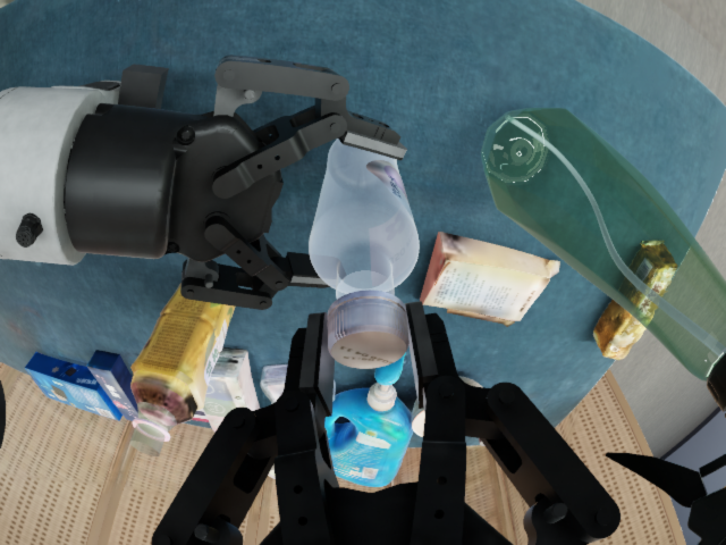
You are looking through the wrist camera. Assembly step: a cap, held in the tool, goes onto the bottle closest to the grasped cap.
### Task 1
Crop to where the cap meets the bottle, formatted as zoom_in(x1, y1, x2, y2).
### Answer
zoom_in(300, 260, 420, 380)
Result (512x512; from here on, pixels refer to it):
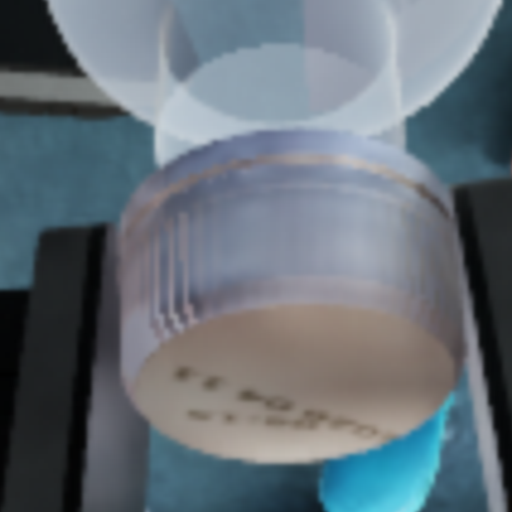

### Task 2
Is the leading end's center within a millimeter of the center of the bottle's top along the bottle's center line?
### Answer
No

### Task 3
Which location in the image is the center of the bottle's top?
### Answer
[279, 146]

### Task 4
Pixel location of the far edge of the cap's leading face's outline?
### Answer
[289, 323]

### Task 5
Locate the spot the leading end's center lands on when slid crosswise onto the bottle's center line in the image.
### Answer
[281, 197]

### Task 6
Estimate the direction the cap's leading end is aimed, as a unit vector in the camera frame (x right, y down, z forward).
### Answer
[-0.05, -0.73, 0.68]

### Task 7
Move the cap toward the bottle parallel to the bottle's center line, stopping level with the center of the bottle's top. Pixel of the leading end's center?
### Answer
[284, 182]

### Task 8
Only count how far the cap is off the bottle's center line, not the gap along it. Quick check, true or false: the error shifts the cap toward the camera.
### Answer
False

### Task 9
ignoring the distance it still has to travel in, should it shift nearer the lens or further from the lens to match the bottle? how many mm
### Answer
nearer the lens, 5 mm

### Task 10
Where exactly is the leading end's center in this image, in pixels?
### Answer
[286, 234]

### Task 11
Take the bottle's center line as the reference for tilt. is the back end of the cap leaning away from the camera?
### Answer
yes

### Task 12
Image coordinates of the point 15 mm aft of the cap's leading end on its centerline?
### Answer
[295, 365]

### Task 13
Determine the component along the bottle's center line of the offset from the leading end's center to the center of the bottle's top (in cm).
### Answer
0.8 cm
